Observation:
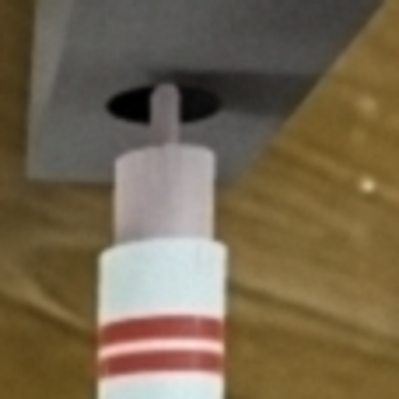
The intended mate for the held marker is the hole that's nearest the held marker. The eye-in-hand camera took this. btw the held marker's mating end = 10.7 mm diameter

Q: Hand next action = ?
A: Swing the held marker's rear end 4° to the left, pivoting on its leading end. Shift the held marker 7 mm further from the camera. Then slide it straight in.
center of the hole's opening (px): (164, 106)
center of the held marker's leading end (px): (165, 83)
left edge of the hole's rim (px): (105, 106)
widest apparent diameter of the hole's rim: 118 px
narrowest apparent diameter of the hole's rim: 40 px
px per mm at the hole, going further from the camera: 3.0
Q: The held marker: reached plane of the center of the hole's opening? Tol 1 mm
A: yes
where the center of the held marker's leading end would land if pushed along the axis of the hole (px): (165, 83)
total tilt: 4°
